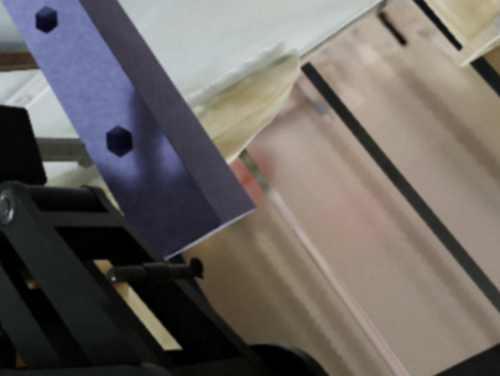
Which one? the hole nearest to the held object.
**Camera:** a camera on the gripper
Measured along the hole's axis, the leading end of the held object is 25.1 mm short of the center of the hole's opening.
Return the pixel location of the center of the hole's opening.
(119, 141)
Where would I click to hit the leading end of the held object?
(80, 149)
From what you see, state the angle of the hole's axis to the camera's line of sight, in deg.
21
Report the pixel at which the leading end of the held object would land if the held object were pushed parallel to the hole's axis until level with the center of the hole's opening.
(120, 149)
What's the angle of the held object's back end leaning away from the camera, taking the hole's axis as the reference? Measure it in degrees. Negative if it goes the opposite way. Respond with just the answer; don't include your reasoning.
+24
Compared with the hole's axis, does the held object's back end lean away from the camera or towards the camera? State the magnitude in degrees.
24 degrees away
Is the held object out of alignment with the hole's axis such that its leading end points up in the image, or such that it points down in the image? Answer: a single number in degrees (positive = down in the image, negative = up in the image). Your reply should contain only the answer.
+1
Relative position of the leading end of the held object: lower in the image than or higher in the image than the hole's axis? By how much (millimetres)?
2.0 mm lower
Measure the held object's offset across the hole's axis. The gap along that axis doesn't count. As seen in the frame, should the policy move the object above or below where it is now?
Above
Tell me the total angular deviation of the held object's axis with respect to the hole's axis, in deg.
24
